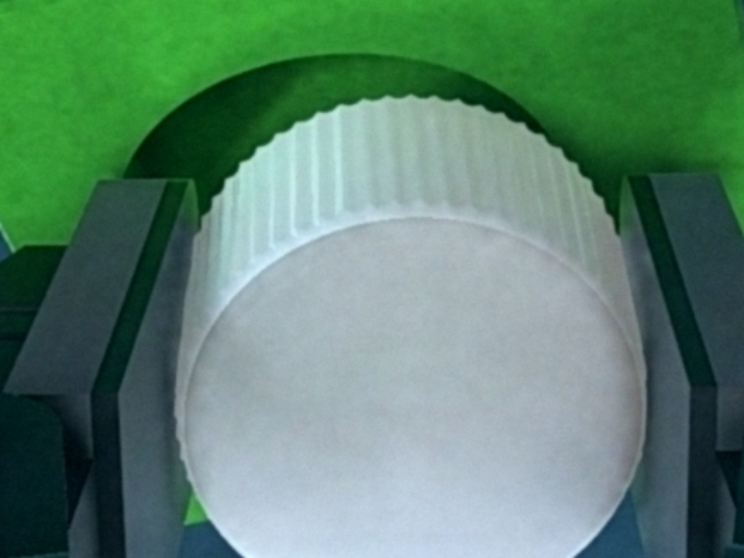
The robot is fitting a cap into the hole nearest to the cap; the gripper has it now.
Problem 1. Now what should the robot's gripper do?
Tilt the cap's rear end 22° away from the viewer, pivoting on its leading end. Shift the cap 4.2 mm to the left and 2.2 mm toward the viewer. Then slide it straight in.
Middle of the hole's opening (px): x=344, y=213
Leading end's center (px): x=406, y=296
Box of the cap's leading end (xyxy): [184, 93, 625, 485]
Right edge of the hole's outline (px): x=568, y=199
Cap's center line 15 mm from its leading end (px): x=413, y=405
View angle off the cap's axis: 29°
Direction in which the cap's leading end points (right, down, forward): [-0.05, -0.32, 0.95]
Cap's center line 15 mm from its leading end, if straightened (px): x=418, y=468
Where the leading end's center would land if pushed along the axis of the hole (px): x=401, y=229
